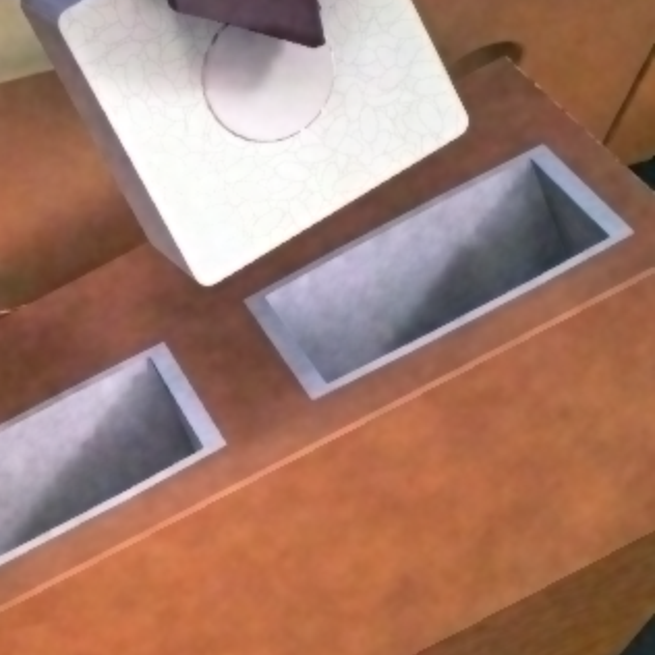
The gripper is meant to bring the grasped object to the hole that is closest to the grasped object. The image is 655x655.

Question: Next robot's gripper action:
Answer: Tilt the grasped object's back end 5 deg right and 13 deg closer to the camera, pivoting on its leading end. Turn it 4 deg clockwise, as seen from its back end. Shift the grasped object 11 mm right and 16 mm farther from the camera. Then slide it straight in.
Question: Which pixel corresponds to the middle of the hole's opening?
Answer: (431, 267)
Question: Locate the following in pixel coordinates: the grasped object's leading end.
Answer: (309, 192)
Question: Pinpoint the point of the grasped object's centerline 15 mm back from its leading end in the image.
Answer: (255, 87)
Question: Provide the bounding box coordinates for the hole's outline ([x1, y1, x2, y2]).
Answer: [263, 156, 612, 385]
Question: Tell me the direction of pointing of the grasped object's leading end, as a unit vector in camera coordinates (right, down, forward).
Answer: [0.48, 0.81, 0.33]
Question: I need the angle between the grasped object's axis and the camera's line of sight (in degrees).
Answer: 71
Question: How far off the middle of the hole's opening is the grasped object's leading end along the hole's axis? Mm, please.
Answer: 28 mm
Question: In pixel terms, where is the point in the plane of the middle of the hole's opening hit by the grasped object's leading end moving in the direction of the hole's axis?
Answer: (382, 365)
